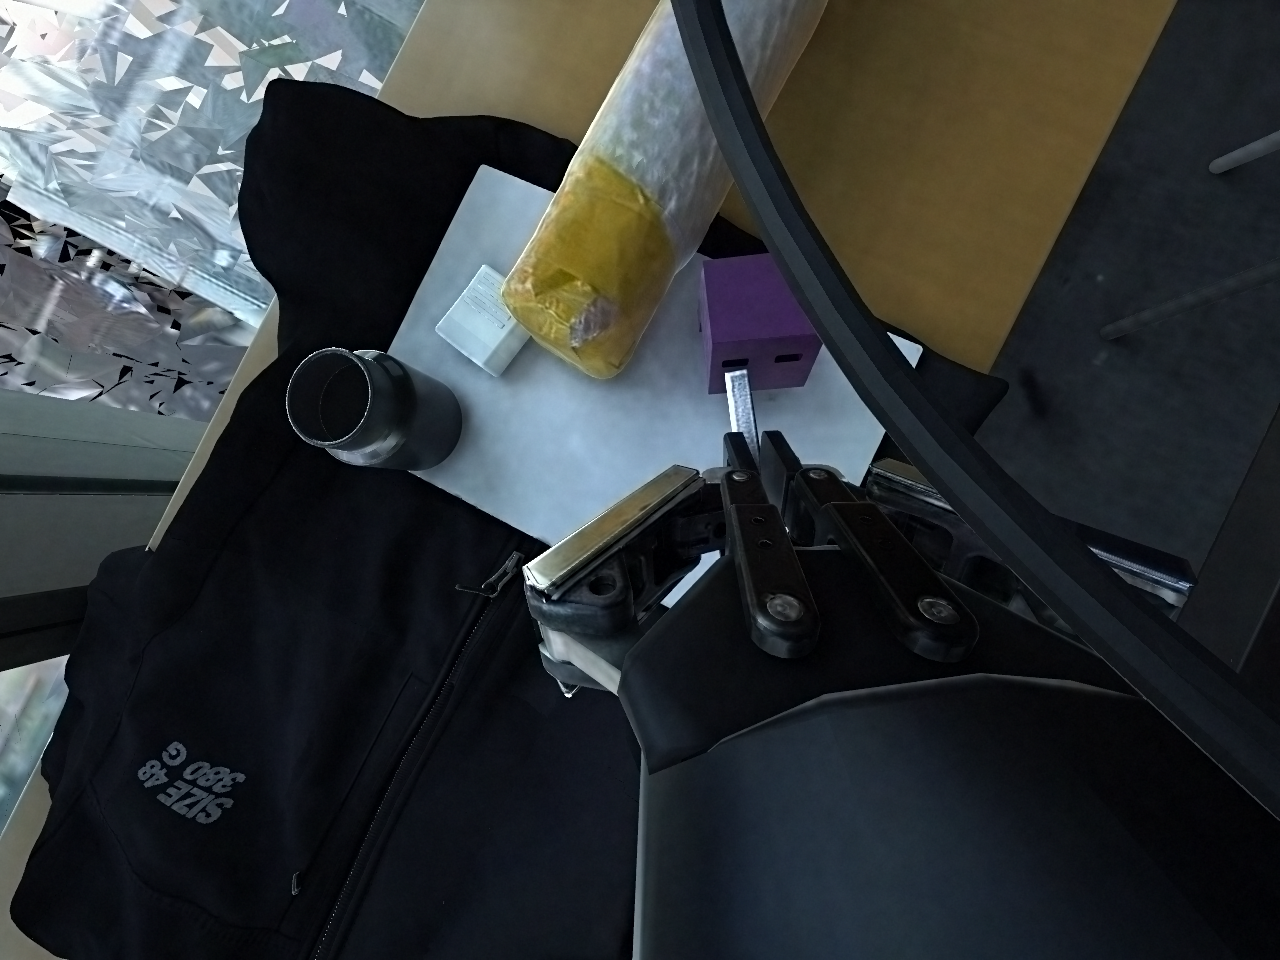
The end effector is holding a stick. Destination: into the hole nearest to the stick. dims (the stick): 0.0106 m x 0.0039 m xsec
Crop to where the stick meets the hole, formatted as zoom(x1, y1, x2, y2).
zoom(660, 340, 770, 450)
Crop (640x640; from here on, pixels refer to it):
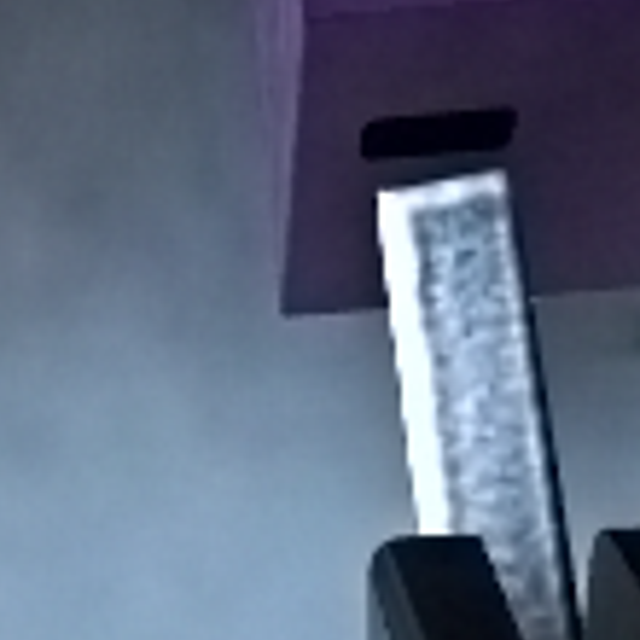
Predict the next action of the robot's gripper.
Twist the stick 11° clockwise, as seen from its back end. Then guide it straight in.
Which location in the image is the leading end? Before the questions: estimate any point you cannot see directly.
[443, 186]
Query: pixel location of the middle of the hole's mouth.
[437, 134]
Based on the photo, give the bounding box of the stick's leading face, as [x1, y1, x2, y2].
[372, 157, 514, 214]
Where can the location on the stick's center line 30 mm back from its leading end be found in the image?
[489, 520]
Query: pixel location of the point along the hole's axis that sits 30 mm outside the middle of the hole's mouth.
[483, 464]
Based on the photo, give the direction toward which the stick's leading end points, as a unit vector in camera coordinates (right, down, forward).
[-0.02, -0.92, 0.38]
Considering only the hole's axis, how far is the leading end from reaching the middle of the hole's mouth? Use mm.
5.1 mm
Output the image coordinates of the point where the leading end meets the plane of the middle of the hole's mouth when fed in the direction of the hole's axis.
[436, 133]
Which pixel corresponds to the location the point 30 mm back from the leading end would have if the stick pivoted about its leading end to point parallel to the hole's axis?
[489, 523]
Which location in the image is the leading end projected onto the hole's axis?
[444, 187]
